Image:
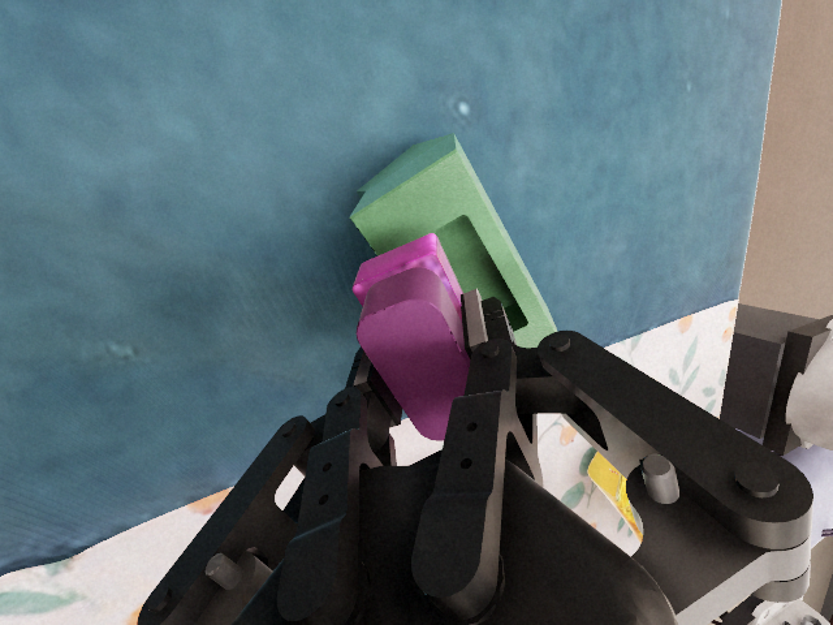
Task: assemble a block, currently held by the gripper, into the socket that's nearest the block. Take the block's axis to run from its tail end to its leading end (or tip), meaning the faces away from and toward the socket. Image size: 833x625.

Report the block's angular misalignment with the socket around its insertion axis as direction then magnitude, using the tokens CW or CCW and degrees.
CW 7.2
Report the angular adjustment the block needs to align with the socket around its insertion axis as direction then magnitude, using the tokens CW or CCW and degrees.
CCW 7.2
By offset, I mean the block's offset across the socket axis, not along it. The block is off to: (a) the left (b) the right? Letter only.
a
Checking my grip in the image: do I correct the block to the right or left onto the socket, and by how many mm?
Right, 16.6 mm
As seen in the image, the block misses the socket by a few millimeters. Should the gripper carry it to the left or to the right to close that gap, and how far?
To the right, 16.6 mm
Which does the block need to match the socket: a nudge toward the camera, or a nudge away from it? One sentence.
It needs a nudge away from the camera.
